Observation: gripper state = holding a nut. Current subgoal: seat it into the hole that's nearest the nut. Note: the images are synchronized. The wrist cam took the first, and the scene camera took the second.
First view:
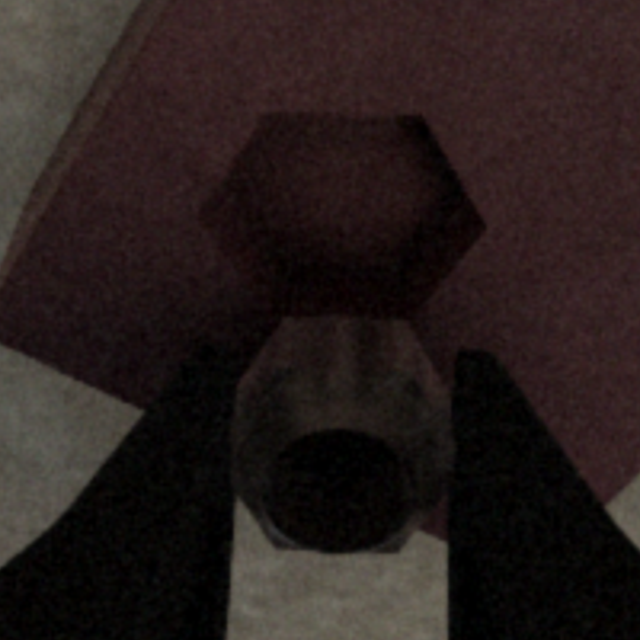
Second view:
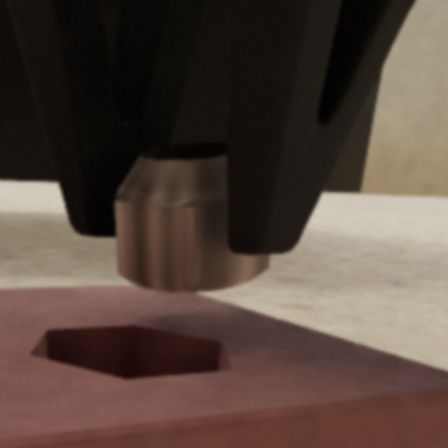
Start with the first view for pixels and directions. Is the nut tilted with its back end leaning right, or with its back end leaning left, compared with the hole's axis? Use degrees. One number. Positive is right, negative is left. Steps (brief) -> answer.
Leading end at (341, 401)
10 mm back along its center line: (340, 458)
If it were straight, that would be at (340, 477)
The difference has a component of 0.9 px left
At about 11.37 px/mm, that's 0.9 / 11.37 = 0.1 mm
Its back end leans asin(0.1 / 10) = 1° that way, so its leading end points right
So: -1

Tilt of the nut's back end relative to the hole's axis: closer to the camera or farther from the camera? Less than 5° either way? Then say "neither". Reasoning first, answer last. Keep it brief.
Leading end at (341, 401)
10 mm back along its center line: (340, 458)
If it were straight, that would be at (340, 477)
The difference has a component of 16.7 px closer to the camera
At about 7.83 px/mm, that's 16.7 / 7.83 = 2.1 mm
Its back end leans asin(2.1 / 10) = 12° that way, so its leading end points farther from the camera
So: Closer

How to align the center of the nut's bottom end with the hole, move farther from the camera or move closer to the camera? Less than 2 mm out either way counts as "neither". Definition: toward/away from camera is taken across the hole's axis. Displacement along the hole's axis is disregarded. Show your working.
The first view: leading end at (341, 401), hole at (342, 222)
The second view: leading end at (190, 269), hole at (131, 347)
Let g be the gap along the axis, d the offset away from the first view's camera, and s the offset to the right in the first view
s ≈ 0.1 mm
In the first view it looks 17.1 mm out along the axis: 0.57 g + 0.82 d = 17.1
In the second view it looks 11.3 mm out along the axis: 0.97 g + 0.21 d + 0.12 s = 11.3
Solving: g = 8.4 mm, d = 15.0 mm
So: Closer

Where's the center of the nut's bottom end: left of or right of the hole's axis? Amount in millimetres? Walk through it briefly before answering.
Leading end at (341, 401), hole at (342, 222)
Gap along the axis ≈ 8.4 mm
Pushed straight in, it lands at (342, 344)
Its miss has a component of 1.5 px right
Scale that way ≈ 10.38 px/mm
Offset = 1.5 / 10.38 = 0.1 mm
So: Right, 0.1 mm

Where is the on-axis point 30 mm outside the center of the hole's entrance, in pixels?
(339, 450)

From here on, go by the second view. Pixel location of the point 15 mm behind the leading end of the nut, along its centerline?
(191, 155)

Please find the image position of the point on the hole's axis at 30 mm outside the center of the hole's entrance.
(150, 82)

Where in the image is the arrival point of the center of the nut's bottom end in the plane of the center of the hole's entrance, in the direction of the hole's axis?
(184, 329)

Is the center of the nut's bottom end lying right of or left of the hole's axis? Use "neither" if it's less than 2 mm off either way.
Right

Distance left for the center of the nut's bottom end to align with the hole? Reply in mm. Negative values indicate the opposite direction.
6.8
